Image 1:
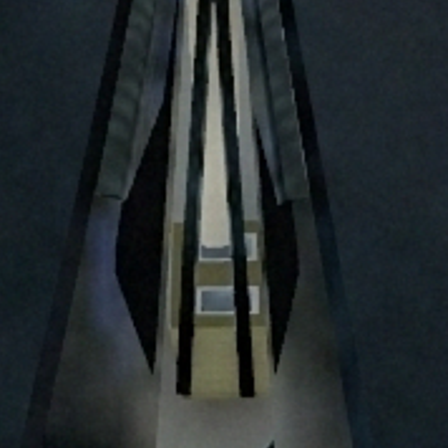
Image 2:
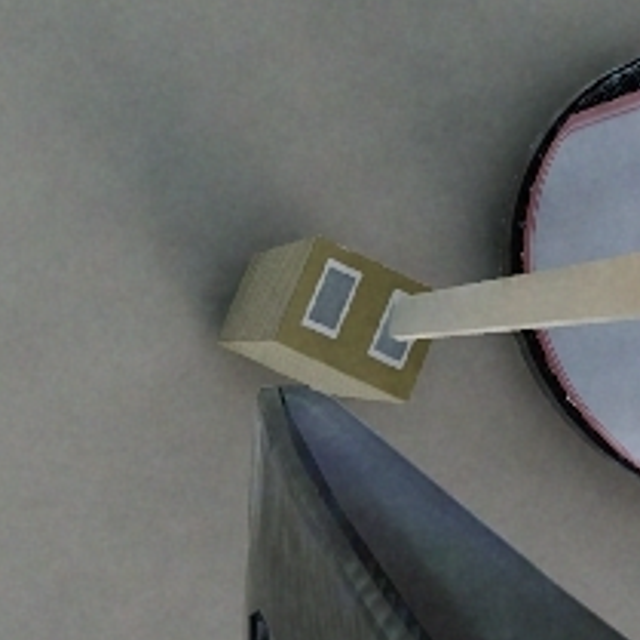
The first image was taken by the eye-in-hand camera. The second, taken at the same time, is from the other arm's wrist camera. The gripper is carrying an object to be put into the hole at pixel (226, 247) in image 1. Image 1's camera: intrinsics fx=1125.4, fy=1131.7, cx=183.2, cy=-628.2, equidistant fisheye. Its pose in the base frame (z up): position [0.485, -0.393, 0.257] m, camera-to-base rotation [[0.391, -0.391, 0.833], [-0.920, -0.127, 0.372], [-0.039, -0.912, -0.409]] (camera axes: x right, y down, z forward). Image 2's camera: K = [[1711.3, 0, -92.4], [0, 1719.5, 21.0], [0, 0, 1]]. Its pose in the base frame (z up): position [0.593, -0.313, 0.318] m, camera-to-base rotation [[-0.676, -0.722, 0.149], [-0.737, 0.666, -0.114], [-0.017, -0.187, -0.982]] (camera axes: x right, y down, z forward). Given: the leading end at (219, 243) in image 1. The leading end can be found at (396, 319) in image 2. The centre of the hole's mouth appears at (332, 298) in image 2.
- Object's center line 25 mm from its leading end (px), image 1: (217, 180)
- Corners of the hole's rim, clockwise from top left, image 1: (201, 237), (250, 236), (251, 257), (201, 258)
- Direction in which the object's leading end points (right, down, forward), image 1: [0.03, 0.92, 0.39]
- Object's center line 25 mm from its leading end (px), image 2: (444, 312)
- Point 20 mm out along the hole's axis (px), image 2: (364, 294)
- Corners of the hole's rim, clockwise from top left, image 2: (329, 265), (356, 278), (334, 331), (307, 318)
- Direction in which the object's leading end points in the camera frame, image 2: [0.04, 0.20, 0.98]
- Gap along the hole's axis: 17.2 mm
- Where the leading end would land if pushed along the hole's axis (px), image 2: (366, 321)
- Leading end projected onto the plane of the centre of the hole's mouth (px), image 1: (220, 276)

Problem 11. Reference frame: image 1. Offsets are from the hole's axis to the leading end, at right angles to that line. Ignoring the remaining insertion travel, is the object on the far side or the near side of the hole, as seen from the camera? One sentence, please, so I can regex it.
It is on the near side.

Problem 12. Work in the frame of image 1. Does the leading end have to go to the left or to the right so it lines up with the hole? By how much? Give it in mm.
1.1 mm right

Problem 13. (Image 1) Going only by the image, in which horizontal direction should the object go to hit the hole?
Rightward

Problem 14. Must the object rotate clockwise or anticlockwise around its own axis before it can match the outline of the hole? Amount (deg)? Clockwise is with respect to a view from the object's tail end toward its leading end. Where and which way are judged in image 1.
8° clockwise

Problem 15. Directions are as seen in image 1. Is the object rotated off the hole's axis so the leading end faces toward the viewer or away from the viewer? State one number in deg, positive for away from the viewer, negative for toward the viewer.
-1

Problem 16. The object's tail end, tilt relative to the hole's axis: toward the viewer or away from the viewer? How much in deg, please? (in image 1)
1° away
